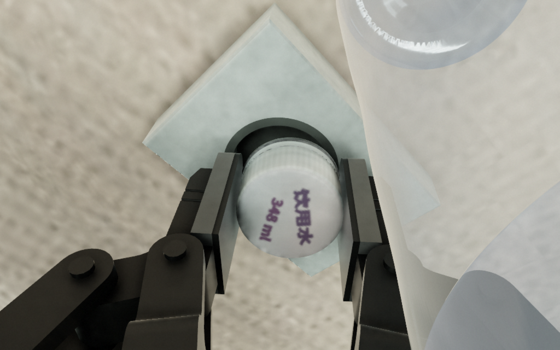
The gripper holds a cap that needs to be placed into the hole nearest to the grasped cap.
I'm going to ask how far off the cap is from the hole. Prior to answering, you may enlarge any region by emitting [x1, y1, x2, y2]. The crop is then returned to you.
[200, 60, 420, 280]
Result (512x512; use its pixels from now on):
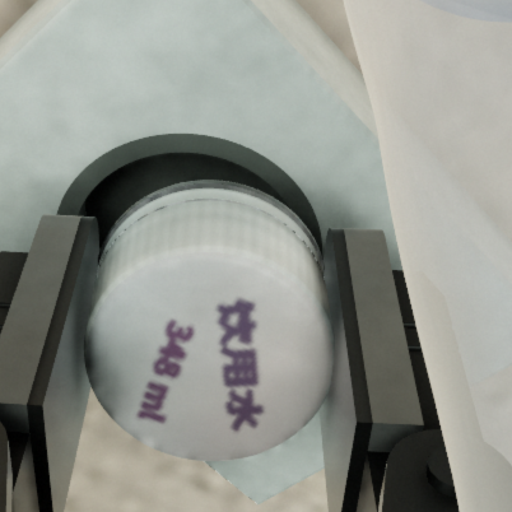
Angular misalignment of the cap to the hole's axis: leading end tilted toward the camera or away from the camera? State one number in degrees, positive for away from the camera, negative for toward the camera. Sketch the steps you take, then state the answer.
If it were straight, the cap would be seen about 37° from end-on
It's seen about 28° from end-on
Its rear end leans 37 - 28 = 9° toward the camera, so its leading end points away from the camera
=> 9
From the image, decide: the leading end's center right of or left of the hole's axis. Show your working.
Leading end at [210, 286], hole at [186, 253]
Gap along the axis ≈ 9.6 mm
Pushed straight in, it lands at [213, 246]
Its miss has a component of 25.9 px right
Scale that way ≈ 6.92 px/mm
Offset = 25.9 / 6.92 = 3.7 mm
=> right
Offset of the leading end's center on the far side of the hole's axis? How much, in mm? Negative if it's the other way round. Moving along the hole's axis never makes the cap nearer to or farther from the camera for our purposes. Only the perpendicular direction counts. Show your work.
Leading end at [210, 286], hole at [186, 253]
Gap along the axis ≈ 9.6 mm
Pushed straight in, it lands at [213, 246]
Its miss has a component of 9.8 px toward the camera
Scale that way ≈ 5.67 px/mm
Offset = 9.8 / 5.67 = 1.7 mm
=> -1.7
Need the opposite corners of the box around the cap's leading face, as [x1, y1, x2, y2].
[95, 179, 326, 383]
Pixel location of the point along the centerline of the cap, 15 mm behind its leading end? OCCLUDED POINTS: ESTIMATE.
[205, 344]
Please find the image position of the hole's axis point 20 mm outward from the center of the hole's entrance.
[175, 342]
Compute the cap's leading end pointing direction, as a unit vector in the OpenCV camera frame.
[0.06, -0.45, 0.89]
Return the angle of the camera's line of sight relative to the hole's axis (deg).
35°
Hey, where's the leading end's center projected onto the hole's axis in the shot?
[181, 293]
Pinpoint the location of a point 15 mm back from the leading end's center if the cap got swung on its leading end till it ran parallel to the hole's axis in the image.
[203, 359]
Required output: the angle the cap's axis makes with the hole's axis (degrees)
9°
